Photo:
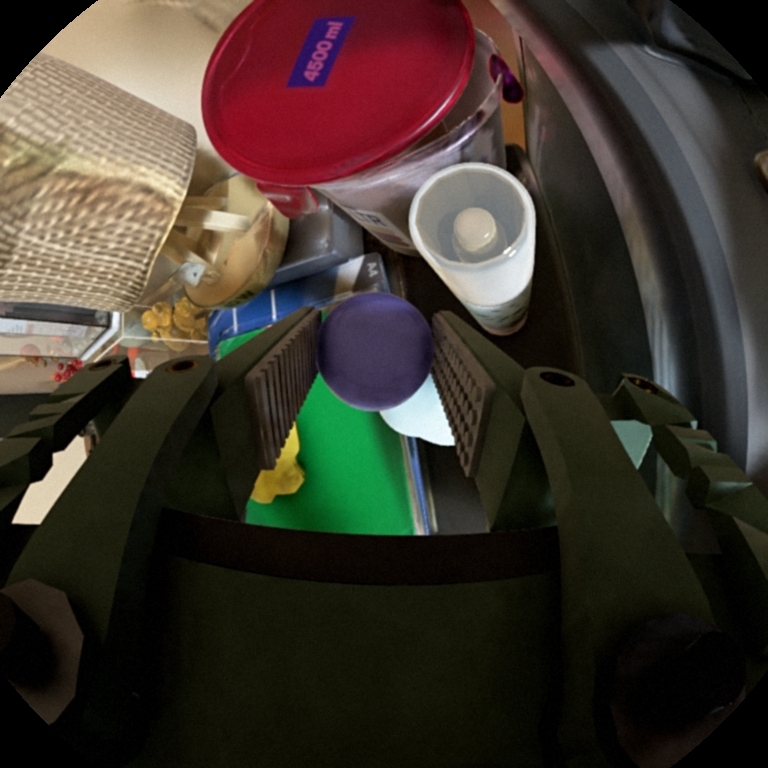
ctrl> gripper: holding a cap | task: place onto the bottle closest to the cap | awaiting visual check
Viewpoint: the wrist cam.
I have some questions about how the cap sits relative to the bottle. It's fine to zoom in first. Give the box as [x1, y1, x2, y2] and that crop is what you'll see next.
[290, 230, 540, 480]
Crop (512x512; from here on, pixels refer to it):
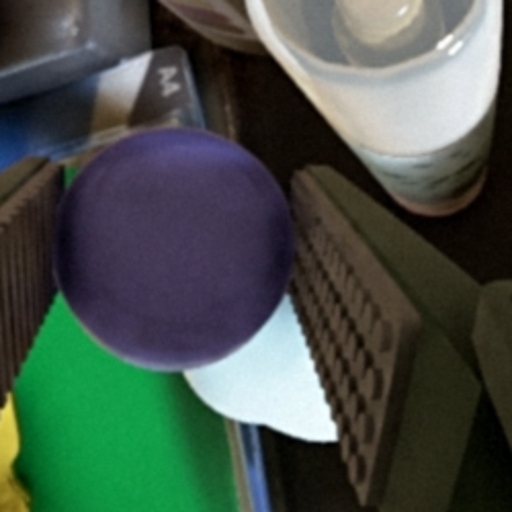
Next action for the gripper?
Tilt the cap's rear end 12° down in the image and 26° farther from the camera, pivoting on its leading end. Shift the cap 16 mm down in the image and 9 mm closer to the camera. Then push it straight on.
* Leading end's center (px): (172, 259)
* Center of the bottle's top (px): (255, 334)
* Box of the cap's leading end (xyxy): [60, 156, 284, 371]
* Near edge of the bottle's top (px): (345, 333)
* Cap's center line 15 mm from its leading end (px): (173, 235)
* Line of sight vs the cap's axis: 15°
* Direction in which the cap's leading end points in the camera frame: [-0.04, 0.18, 0.98]
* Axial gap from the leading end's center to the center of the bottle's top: 21 mm
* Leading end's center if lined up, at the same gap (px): (221, 341)
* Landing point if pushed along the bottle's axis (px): (212, 263)
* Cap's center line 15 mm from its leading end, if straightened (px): (135, 255)
